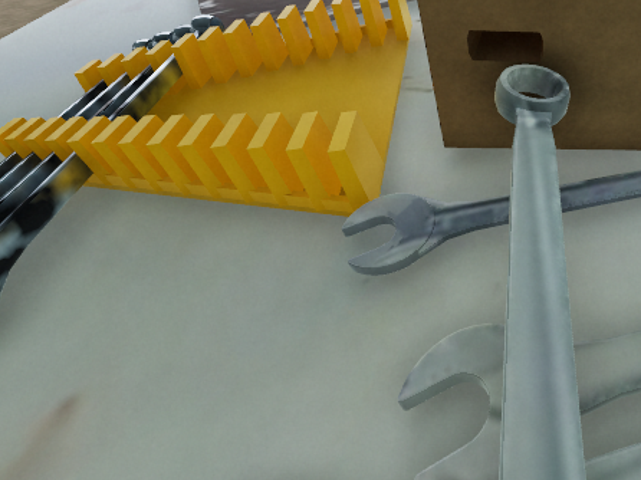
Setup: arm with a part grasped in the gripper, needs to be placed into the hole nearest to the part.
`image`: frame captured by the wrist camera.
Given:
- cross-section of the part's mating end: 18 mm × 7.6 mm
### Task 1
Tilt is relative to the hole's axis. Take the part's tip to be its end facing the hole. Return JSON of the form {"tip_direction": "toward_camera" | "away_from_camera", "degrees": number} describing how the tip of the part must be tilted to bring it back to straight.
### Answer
{"tip_direction": "toward_camera", "degrees": 2}

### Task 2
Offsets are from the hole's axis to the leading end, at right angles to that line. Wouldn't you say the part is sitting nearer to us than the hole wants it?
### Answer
No

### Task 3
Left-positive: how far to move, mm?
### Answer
7.9 mm

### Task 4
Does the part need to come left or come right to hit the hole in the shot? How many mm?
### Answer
Left, 7.9 mm

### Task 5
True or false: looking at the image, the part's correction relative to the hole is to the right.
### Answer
False

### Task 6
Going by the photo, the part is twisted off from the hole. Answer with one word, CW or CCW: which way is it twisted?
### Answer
CW

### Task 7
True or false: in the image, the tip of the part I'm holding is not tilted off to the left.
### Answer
False
